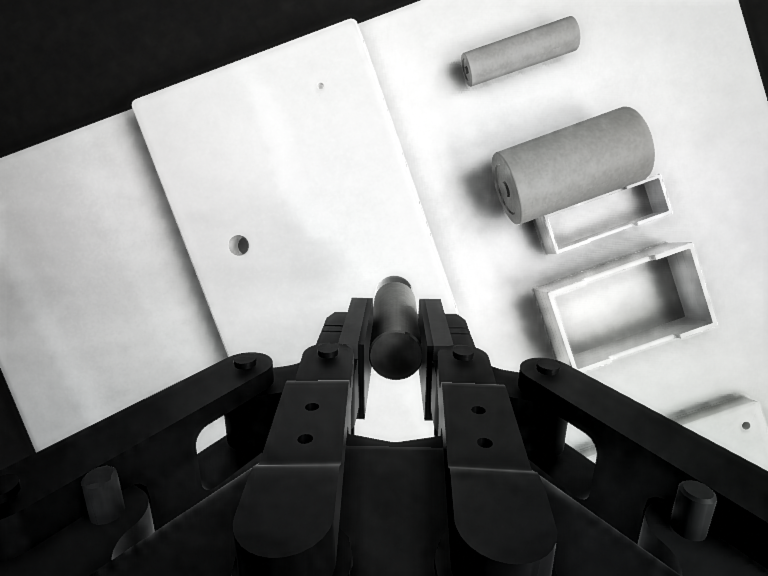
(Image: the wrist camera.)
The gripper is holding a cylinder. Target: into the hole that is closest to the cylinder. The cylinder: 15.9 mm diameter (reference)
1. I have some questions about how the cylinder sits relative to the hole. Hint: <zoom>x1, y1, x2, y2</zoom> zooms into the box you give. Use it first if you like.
<zoom>320, 230, 450, 360</zoom>
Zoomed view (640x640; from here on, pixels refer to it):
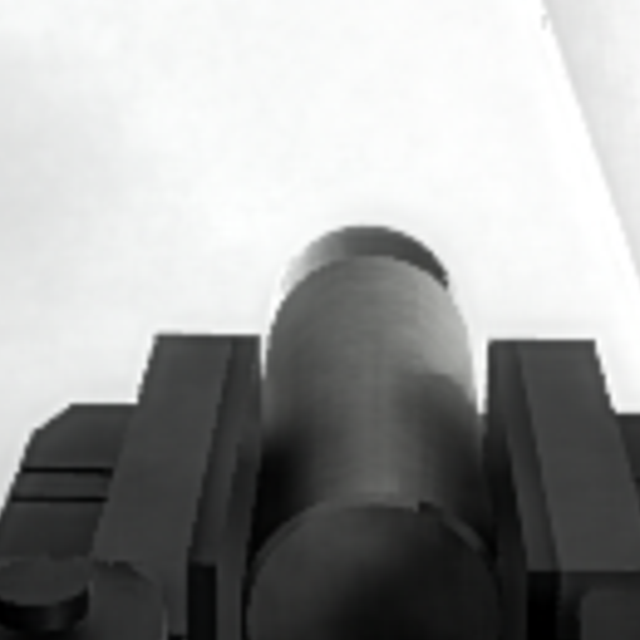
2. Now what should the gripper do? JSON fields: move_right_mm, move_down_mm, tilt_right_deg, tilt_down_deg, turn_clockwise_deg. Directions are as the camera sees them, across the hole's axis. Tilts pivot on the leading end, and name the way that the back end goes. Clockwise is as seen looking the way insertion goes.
{"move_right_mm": 0.1, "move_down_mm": 0.1, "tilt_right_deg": 0, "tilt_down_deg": -13, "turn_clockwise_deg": 0}
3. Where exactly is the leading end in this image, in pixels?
[368, 350]
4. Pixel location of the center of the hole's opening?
[365, 317]
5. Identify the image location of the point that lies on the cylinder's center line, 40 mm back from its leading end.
[373, 558]
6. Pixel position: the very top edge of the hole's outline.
[365, 224]
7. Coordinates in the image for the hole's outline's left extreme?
[272, 317]
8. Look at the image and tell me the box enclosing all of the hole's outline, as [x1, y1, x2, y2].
[272, 225, 457, 408]
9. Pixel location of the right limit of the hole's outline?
[457, 317]
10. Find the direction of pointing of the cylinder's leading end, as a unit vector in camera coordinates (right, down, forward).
[0.01, -0.30, 0.95]
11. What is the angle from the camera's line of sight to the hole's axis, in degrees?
5°
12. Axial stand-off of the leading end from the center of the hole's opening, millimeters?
Hard to tell from nearly end-on: probably 17 to 40 mm. A side view would settle it.
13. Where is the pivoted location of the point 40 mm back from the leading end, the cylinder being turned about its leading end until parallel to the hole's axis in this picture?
[376, 418]
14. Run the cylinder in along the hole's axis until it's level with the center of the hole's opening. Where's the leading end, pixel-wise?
[364, 316]
